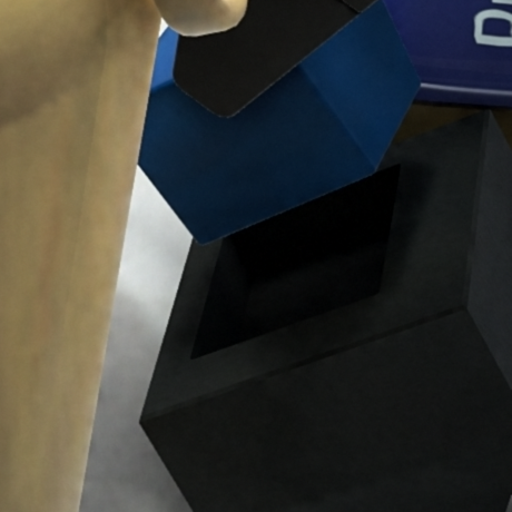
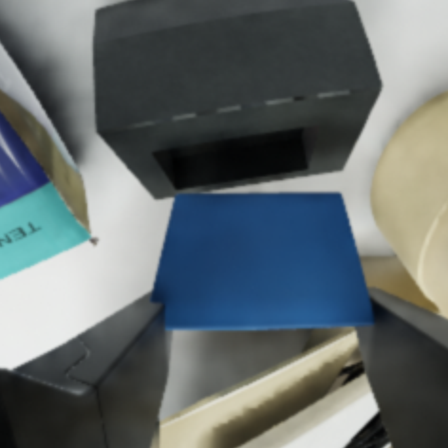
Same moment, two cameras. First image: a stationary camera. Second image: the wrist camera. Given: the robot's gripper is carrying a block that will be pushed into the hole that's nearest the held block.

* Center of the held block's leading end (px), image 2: (254, 206)
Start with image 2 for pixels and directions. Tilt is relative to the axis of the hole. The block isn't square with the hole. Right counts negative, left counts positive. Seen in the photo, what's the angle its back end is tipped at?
7.6°
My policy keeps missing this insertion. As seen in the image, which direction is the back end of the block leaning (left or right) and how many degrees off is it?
Left, 7.6 degrees
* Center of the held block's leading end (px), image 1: (313, 165)
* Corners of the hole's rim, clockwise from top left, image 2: (151, 152), (320, 125), (308, 169), (176, 190)
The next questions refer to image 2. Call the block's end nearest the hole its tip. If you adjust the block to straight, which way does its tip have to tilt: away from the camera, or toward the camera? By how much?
Away from the camera, 3.7 degrees
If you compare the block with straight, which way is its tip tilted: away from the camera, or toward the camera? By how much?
Toward the camera, 3.7 degrees
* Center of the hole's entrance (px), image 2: (239, 161)
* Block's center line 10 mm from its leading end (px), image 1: (283, 113)
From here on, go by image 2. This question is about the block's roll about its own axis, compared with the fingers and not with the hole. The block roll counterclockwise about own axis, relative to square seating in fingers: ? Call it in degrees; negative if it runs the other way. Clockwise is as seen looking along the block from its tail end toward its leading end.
0.3
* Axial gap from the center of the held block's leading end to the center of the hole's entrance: 16 mm
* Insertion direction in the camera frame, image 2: [-0.13, -0.97, 0.22]
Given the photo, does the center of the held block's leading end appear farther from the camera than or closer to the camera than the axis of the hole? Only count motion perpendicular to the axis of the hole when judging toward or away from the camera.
Closer
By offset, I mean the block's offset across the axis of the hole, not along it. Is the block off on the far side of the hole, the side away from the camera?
No
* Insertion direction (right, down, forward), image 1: [0.48, 0.81, 0.34]
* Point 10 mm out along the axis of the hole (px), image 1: (271, 211)
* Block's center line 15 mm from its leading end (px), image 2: (255, 267)
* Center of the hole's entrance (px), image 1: (298, 259)
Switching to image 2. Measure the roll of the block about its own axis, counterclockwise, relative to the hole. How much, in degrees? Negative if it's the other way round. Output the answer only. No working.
-4.4
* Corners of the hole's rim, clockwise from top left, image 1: (225, 228), (401, 162), (379, 293), (189, 360)
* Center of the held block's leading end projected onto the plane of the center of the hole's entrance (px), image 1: (357, 243)
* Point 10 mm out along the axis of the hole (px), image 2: (244, 195)
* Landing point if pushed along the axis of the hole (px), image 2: (244, 145)
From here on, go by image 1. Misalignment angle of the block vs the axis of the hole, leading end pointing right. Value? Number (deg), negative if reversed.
0.9
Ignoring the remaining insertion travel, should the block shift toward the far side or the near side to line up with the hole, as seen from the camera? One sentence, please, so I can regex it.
It should shift toward the far side.
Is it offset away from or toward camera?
Toward
